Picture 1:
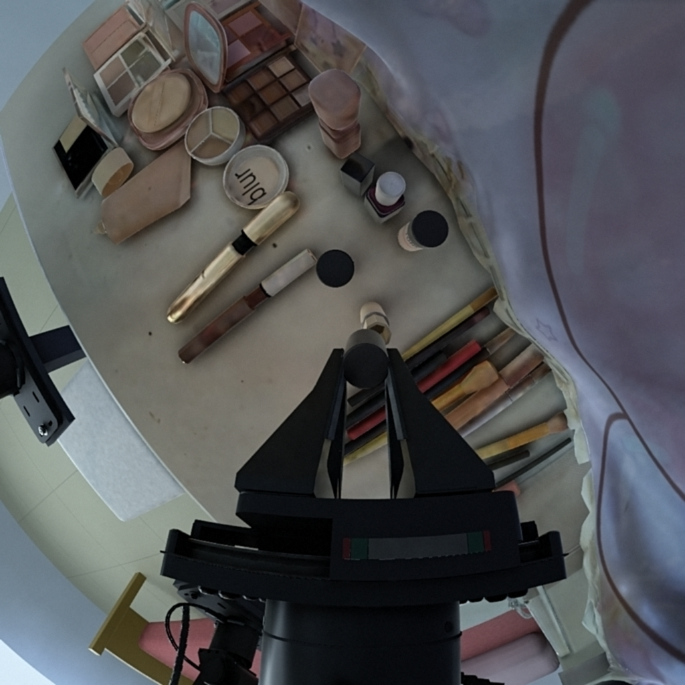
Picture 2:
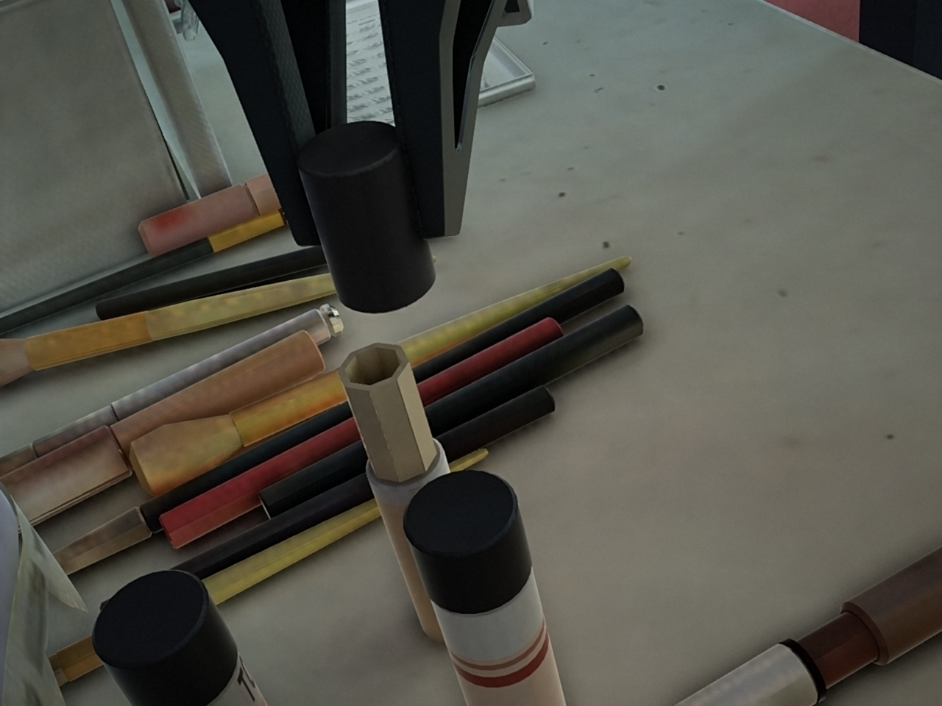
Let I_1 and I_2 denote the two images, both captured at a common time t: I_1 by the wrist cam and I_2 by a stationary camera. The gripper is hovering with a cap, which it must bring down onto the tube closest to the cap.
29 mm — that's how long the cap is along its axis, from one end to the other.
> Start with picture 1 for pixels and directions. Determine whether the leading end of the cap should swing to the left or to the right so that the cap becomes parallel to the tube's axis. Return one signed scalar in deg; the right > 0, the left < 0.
-1.3

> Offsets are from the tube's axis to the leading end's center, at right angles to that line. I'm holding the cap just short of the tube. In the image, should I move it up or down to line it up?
up

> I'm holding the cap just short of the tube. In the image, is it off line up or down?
down
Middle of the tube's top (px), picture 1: (377, 335)
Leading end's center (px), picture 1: (365, 348)
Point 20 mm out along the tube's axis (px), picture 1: (380, 344)
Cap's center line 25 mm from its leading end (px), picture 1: (365, 364)
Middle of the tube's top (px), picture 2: (373, 365)
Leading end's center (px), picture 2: (387, 284)
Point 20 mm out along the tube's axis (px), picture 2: (346, 283)
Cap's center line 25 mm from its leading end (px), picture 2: (355, 166)
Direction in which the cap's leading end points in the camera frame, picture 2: [0.17, 0.76, 0.62]
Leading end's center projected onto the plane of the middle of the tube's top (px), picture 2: (408, 356)
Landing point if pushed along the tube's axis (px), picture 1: (364, 339)

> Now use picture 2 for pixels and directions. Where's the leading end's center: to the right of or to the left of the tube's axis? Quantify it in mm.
Right, 7.0 mm

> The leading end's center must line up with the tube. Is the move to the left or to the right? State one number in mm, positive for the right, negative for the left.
-7.0

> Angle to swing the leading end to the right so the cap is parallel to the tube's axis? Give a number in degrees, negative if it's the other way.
1.3

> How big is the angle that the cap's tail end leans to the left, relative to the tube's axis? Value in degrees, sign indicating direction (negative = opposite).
-1.3
